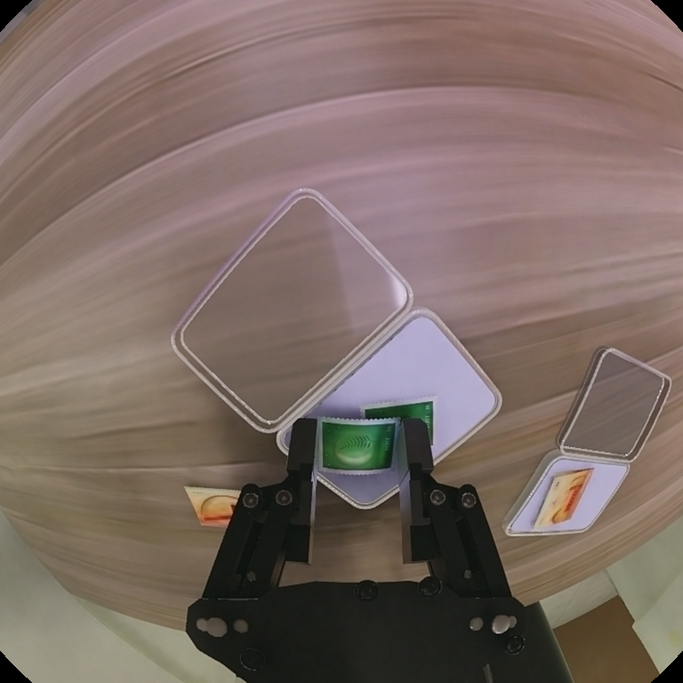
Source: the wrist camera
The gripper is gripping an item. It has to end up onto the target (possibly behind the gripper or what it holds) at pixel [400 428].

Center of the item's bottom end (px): (357, 445)
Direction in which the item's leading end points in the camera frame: [0.02, -0.26, 0.97]
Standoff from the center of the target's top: 0.0067 m
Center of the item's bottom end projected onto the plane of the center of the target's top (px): (357, 435)

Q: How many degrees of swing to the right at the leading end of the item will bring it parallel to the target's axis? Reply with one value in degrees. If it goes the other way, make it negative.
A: 0

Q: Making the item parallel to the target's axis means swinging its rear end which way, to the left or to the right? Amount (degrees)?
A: 0°

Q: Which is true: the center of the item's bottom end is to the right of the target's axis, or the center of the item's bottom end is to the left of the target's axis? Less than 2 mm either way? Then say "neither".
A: Left

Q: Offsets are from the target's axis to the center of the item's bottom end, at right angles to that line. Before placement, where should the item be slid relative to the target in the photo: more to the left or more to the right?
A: It should be slid more to the right.

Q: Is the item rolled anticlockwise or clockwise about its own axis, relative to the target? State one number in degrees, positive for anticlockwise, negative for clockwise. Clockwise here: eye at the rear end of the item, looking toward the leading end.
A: -8
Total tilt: 0°
